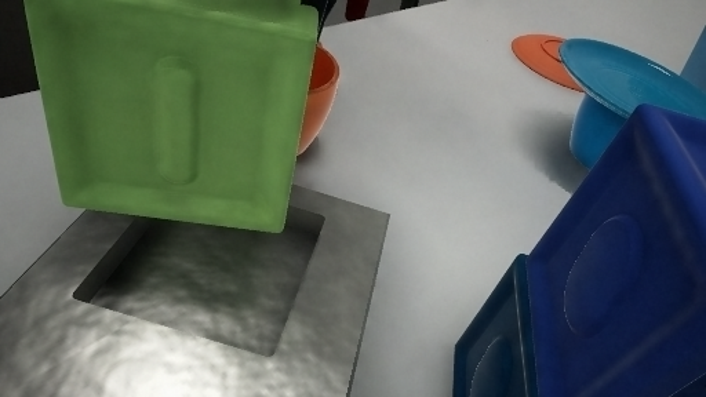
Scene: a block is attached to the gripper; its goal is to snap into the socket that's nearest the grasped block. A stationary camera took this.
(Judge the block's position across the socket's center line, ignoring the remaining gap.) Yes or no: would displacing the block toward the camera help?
Yes

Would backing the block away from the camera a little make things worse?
Yes

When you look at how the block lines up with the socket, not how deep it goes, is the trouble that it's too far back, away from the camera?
Yes

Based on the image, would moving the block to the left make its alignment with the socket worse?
Yes

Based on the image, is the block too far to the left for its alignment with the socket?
Yes

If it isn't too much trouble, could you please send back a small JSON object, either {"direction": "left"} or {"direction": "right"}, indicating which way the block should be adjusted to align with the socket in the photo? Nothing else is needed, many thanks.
{"direction": "right"}

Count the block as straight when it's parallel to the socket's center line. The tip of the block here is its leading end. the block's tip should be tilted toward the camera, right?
no

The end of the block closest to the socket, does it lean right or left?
It leans left.

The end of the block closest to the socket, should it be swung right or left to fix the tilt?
It should be swung right.

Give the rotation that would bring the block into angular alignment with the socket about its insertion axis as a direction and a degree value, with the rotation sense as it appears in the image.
clockwise 13.5 deg

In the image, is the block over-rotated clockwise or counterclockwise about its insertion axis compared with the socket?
counterclockwise
